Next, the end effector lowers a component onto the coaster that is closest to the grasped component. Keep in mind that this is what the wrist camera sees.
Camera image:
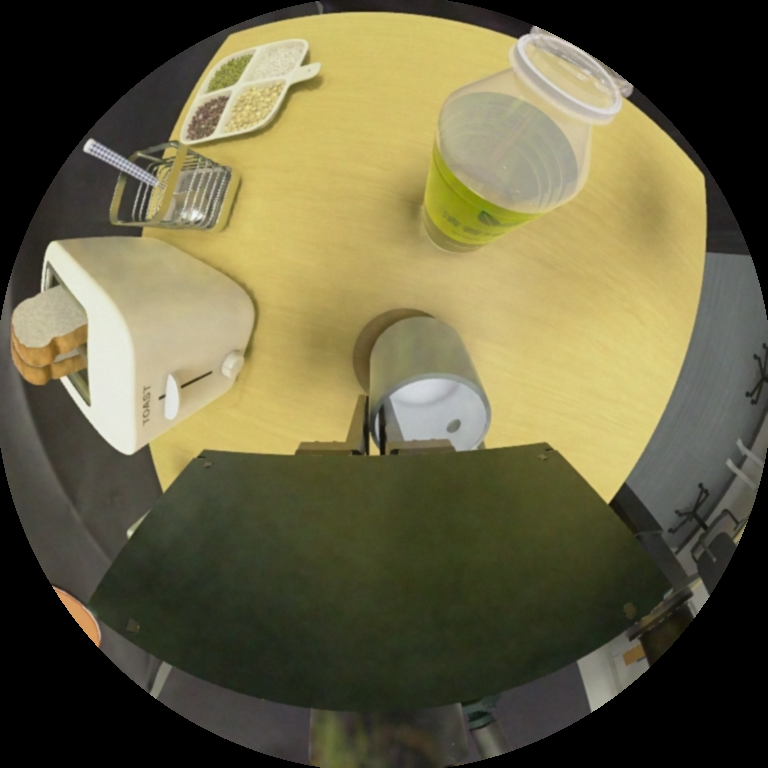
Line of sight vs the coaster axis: 15.3°
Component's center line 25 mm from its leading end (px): (422, 377)
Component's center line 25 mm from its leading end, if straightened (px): (420, 371)
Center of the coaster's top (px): (405, 362)
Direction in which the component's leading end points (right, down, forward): [0.03, -0.52, 0.85]
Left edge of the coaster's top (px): (352, 364)
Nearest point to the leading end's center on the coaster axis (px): (404, 365)
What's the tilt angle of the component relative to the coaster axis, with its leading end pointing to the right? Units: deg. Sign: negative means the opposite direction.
-2.8
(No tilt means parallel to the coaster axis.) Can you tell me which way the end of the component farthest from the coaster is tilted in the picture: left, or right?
Right
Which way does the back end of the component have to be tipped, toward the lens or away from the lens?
Toward the lens
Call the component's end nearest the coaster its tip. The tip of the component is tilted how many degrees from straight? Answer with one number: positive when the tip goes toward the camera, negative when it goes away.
+11.5°
